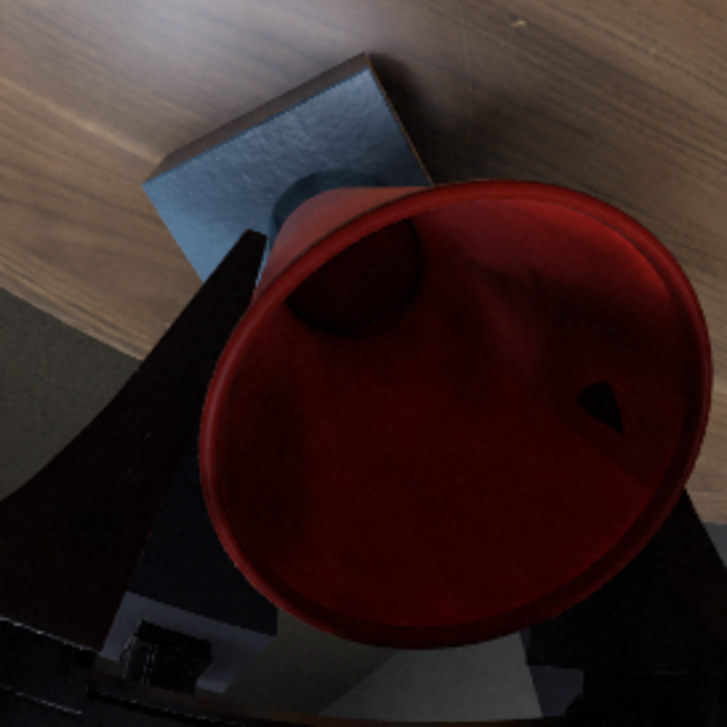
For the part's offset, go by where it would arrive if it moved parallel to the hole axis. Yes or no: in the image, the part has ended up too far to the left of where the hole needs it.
No
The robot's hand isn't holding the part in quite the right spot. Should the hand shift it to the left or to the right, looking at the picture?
It should shift it to the left.
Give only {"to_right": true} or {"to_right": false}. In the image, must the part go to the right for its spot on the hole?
{"to_right": false}
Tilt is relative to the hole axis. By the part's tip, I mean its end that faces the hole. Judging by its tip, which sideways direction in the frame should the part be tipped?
Right
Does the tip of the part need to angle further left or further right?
Further right
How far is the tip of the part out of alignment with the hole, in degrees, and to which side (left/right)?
7 degrees, left
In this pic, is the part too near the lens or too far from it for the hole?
Too near
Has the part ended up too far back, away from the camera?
No
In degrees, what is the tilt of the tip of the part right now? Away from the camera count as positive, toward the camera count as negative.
+15°
